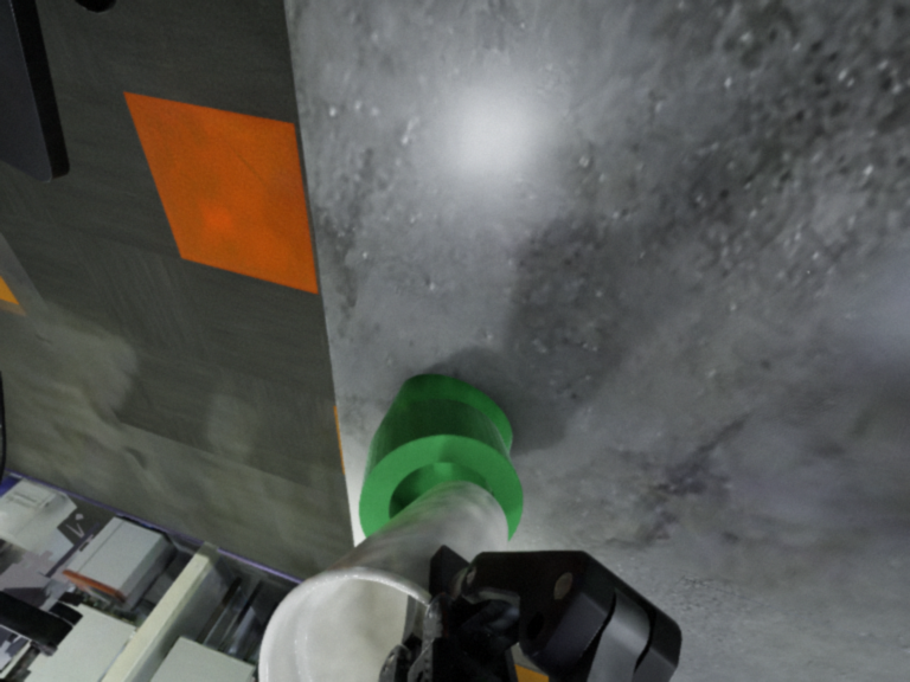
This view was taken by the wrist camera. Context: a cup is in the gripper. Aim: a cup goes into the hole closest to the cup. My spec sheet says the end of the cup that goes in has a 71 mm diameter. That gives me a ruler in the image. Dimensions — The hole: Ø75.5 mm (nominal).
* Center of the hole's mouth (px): (442, 509)
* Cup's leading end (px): (460, 527)
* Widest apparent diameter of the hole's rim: 107 px
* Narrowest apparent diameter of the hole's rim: 90 px
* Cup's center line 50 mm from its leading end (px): (440, 563)
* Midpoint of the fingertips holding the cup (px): (445, 578)
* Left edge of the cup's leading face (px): (415, 529)
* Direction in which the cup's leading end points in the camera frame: [0.24, -0.01, 0.97]
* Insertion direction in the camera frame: [-0.10, -0.28, 0.95]
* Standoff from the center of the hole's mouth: 17.8 mm
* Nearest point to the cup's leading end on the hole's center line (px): (444, 526)
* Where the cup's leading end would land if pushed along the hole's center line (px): (457, 510)
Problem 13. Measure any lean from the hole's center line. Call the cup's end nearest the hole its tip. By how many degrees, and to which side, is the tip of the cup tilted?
17° to the right
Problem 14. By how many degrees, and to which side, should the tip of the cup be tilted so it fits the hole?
17° to the left
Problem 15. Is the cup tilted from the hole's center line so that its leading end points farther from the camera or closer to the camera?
Farther
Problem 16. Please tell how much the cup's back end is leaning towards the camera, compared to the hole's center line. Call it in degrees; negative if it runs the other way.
18
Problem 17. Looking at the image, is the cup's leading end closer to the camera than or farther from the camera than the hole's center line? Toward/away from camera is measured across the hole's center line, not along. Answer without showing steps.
Farther
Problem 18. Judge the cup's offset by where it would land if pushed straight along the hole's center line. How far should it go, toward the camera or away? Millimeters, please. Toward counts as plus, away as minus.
+2.7 mm
